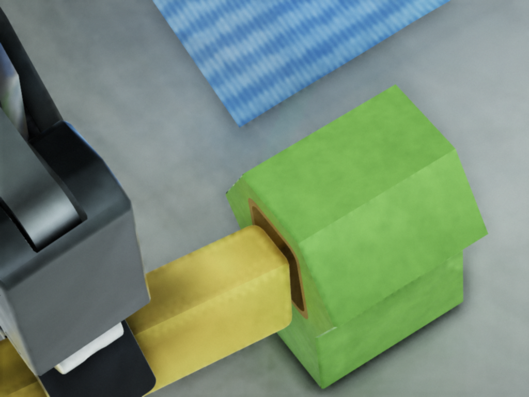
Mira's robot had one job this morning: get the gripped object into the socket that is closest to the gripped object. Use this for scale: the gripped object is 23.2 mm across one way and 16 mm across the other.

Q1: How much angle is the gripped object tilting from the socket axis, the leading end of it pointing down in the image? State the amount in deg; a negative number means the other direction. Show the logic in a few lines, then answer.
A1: Leading end at (277,272)
50 mm back along its center line: (82,364)
If it were straight, that would be at (89,385)
The difference has a component of 21.8 px up in the image
At about 4.54 px/mm, that's 21.8 / 4.54 = 4.8 mm
Its back end leans asin(4.8 / 50) = 6° that way, so its leading end points down in the image
Answer: 6
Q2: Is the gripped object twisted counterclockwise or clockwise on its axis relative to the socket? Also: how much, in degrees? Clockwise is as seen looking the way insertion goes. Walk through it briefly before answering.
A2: Across its leading end, its midline runs from (261,251) to (294,293)
Matched to the socket, that would run from (260,249) to (294,295)
So it's rolled about 5° counterclockwise
Answer: 5 degrees counterclockwise
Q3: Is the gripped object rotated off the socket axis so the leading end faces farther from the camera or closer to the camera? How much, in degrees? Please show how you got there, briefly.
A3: If it were straight, the gripped object would be seen about 76° from end-on
It's seen about 72° from end-on
Its back end leans 76 - 72 = 4° closer to the camera, so its leading end points farther from the camera
Answer: 4 degrees farther
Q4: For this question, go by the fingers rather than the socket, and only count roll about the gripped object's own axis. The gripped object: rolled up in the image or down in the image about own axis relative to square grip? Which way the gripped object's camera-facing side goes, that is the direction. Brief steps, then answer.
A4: Across its leading end, its midline runs from (261,251) to (294,293)
Square in the fingers, that would run from (261,256) to (294,288)
So it's rolled about 11° down in the image
Answer: Down
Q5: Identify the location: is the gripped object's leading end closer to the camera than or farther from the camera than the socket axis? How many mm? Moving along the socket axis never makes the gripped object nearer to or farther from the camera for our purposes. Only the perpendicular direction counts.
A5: 1.9 mm farther
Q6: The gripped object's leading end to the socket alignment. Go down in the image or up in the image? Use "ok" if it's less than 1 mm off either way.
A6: Up
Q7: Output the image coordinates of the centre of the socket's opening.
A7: (278,259)
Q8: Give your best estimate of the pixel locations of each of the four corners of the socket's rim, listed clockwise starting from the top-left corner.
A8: (250,200), (295,254), (305,316), (262,263)
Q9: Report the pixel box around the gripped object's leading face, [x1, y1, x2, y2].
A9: [258, 218, 296, 324]
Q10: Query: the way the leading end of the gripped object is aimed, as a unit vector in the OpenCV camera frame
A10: [0.86, -0.40, 0.32]
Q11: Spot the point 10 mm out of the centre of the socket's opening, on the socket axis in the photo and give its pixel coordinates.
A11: (241,281)
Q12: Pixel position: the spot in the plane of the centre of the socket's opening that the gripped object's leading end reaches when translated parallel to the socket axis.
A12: (282,269)
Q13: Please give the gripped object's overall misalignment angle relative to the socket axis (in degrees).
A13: 7
